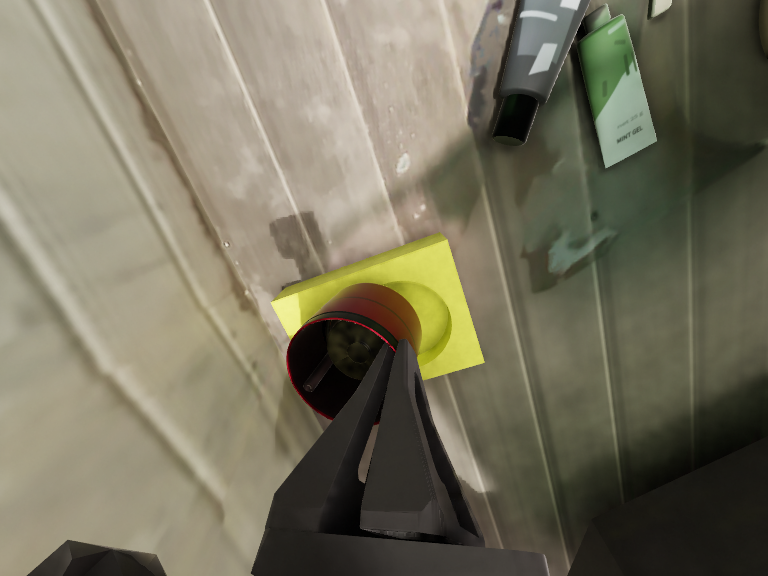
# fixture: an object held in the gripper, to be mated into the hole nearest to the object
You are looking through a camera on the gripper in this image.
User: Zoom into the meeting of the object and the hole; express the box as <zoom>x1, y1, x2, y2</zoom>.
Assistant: <zoom>300, 200, 540, 440</zoom>
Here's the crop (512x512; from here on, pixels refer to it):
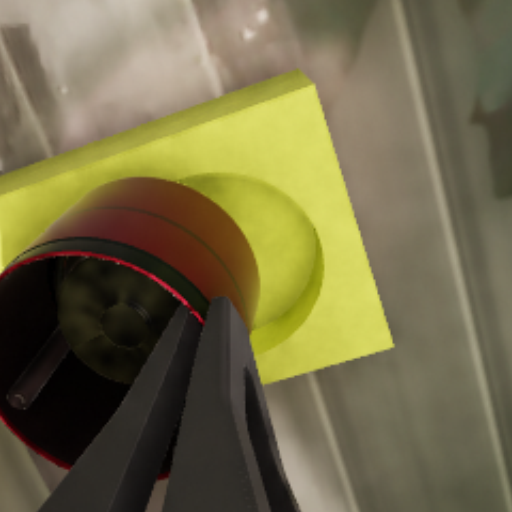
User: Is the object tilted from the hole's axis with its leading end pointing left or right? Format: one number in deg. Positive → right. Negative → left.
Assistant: 12.6
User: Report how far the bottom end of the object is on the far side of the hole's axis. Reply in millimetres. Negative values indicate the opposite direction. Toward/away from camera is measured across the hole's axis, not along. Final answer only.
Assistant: -2.8
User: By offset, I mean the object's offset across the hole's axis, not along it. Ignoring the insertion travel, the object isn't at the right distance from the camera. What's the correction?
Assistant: Move it farther from the camera.
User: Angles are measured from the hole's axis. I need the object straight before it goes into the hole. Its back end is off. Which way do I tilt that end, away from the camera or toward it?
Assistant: Toward the camera.
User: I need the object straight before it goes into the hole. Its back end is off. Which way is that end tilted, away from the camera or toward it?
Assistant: Away from the camera.
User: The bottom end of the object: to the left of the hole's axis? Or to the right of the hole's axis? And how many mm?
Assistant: Left, 20.1 mm
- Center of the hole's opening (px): (218, 272)
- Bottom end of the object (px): (154, 275)
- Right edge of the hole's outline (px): (323, 276)
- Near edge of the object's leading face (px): (155, 175)
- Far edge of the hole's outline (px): (213, 361)
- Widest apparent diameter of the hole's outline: 210 px
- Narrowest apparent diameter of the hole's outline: 188 px
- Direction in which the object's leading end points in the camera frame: [0.25, -0.34, 0.91]
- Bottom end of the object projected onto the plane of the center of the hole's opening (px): (156, 261)
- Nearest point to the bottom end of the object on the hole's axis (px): (218, 286)
